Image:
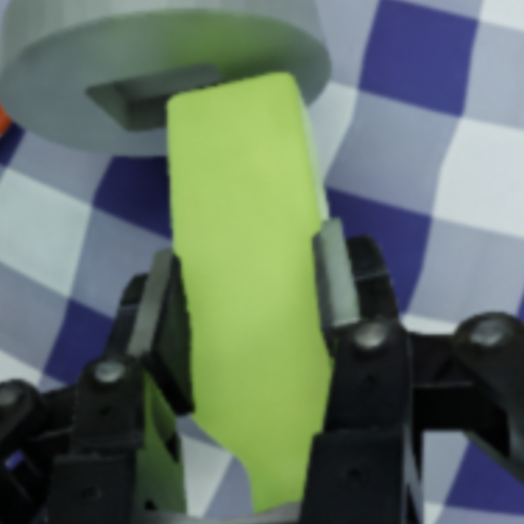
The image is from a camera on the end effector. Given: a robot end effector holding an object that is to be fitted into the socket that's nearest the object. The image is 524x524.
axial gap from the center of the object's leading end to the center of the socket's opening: 4.1 mm
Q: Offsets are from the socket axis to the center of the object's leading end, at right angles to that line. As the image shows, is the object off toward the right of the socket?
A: Yes
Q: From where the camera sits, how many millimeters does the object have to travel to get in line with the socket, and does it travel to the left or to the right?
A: 20.0 mm, to the left
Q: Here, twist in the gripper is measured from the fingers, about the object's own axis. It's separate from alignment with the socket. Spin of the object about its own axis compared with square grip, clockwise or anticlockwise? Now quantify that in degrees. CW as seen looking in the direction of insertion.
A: anticlockwise, 2 degrees
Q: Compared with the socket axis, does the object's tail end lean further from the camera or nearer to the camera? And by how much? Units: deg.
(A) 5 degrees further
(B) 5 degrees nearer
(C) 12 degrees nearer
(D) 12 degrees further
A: B
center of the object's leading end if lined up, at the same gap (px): (167, 115)
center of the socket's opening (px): (166, 101)
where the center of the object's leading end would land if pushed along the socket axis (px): (239, 94)
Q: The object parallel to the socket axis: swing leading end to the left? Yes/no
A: yes
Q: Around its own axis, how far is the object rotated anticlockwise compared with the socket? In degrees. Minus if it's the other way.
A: 1
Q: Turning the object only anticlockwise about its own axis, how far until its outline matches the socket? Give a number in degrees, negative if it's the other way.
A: -1
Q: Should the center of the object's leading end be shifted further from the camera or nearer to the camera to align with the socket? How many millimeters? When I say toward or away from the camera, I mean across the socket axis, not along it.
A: nearer, 1.5 mm
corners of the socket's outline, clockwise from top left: (79, 88), (212, 60), (243, 110), (129, 133)
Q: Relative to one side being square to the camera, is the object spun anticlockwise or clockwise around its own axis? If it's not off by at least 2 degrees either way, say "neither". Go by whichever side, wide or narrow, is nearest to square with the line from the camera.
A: anticlockwise
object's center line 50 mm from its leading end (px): (264, 287)
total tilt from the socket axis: 6 degrees
